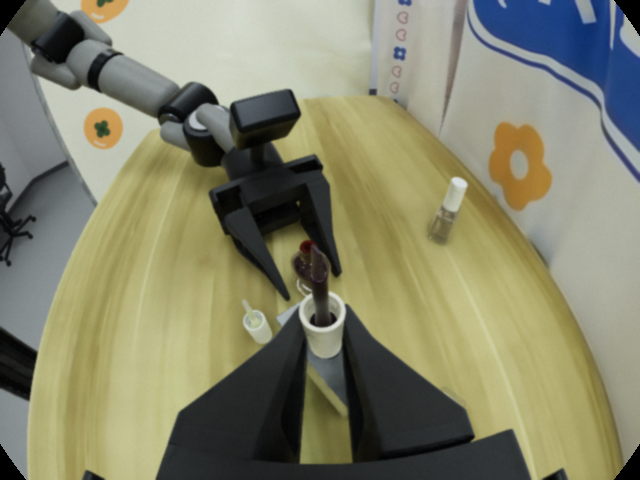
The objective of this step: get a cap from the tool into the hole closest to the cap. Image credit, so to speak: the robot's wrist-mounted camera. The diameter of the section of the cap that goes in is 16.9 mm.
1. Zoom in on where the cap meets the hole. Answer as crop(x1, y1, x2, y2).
crop(250, 250, 380, 380)
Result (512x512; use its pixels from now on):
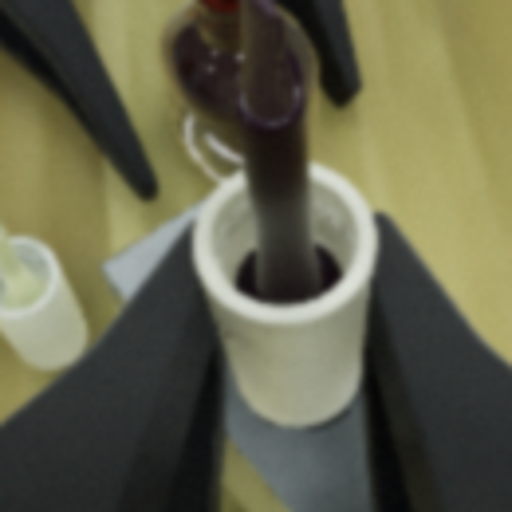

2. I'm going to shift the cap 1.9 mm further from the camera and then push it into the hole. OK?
Yes. It's already straight, so go ahead.

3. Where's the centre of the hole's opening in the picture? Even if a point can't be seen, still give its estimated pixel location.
(301, 369)

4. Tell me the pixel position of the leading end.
(298, 368)

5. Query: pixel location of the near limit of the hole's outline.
(304, 432)

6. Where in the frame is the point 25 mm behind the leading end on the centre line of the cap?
(290, 299)

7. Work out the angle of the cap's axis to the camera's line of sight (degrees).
17

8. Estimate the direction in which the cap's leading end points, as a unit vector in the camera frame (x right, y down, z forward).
[0.05, 0.64, 0.76]

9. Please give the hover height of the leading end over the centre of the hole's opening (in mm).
6.0

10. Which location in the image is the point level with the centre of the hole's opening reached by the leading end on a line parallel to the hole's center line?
(298, 383)
